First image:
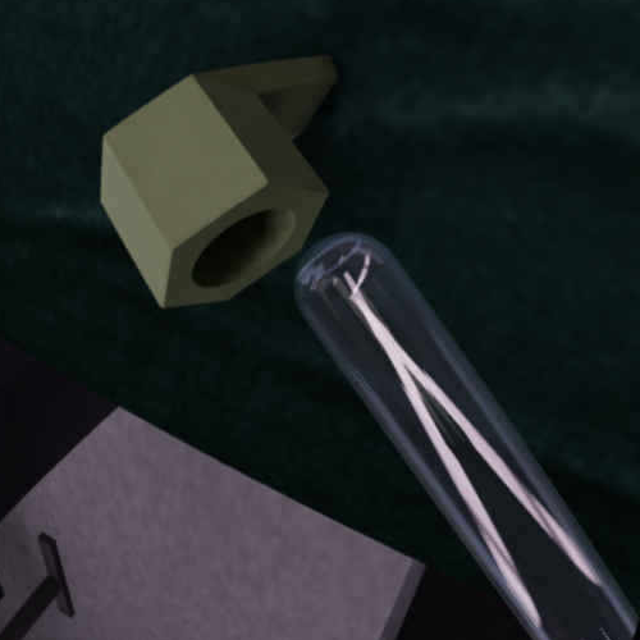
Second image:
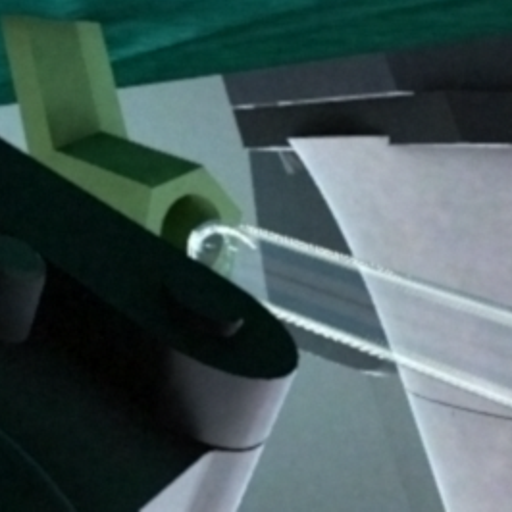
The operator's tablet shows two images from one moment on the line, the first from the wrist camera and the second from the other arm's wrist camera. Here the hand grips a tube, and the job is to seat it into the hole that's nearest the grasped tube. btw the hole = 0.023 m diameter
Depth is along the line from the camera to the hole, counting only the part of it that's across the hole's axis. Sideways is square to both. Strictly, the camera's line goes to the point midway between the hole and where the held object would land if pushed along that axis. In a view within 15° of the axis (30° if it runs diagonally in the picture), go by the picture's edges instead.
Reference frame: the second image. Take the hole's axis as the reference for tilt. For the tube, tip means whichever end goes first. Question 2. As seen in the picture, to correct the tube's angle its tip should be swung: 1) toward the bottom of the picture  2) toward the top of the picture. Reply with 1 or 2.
2

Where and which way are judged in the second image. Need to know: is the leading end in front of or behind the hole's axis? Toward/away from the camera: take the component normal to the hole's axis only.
In front

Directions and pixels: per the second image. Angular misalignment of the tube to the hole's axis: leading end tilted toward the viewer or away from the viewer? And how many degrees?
Toward, 1.1°
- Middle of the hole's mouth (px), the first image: (244, 249)
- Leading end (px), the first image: (318, 244)
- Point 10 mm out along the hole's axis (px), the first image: (270, 288)
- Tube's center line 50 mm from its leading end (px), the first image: (482, 476)
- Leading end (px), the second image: (196, 246)
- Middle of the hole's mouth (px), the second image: (192, 235)
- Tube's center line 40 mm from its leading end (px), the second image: (399, 318)
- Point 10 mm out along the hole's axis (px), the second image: (231, 251)
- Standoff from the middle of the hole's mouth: 10.8 mm
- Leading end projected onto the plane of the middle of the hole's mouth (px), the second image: (154, 228)
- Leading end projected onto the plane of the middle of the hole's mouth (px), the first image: (287, 200)
